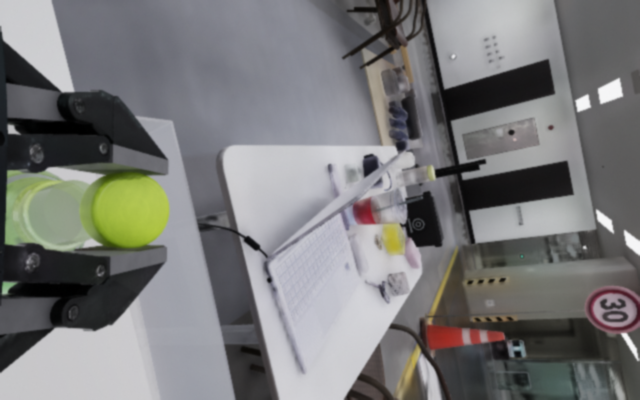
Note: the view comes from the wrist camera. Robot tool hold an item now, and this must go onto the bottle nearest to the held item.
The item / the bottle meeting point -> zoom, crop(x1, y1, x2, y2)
crop(40, 120, 220, 300)
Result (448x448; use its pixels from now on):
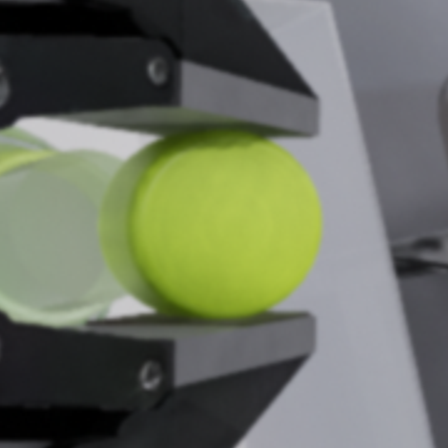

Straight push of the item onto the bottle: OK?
No. Tilt the item's back end 5° up in the image and 16° away from the camera, pivoting on its leading end. Move the item 4.2 mm up in the image and 4.7 mm toward the camera. Then push it straight on.
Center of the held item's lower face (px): [202, 224]
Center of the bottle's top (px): [94, 225]
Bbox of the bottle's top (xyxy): [9, 150, 168, 302]
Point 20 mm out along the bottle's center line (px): [172, 205]
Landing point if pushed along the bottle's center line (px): [128, 243]
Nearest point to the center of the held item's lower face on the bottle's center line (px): [168, 206]
